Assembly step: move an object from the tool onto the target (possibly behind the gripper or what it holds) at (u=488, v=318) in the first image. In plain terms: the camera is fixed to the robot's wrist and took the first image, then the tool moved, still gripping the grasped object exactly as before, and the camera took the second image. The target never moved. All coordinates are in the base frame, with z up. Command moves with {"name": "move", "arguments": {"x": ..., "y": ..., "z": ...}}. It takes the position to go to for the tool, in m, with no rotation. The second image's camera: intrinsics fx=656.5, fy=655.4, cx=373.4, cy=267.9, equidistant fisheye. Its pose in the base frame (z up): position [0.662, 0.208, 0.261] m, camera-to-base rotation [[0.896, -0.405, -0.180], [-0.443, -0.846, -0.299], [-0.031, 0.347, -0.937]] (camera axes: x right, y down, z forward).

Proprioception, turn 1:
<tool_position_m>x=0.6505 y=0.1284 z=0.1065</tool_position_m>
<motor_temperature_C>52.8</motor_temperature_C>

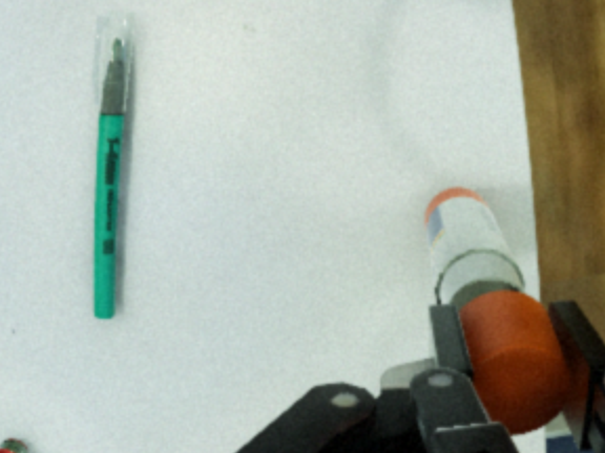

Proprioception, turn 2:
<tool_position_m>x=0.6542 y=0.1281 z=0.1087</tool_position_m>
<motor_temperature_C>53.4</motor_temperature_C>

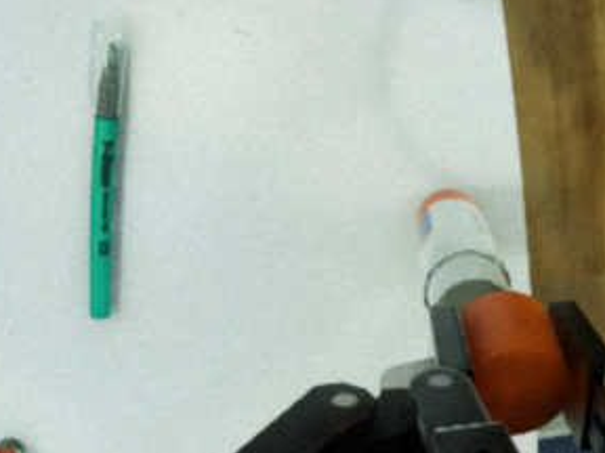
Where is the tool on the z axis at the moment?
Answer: 0.1087 m
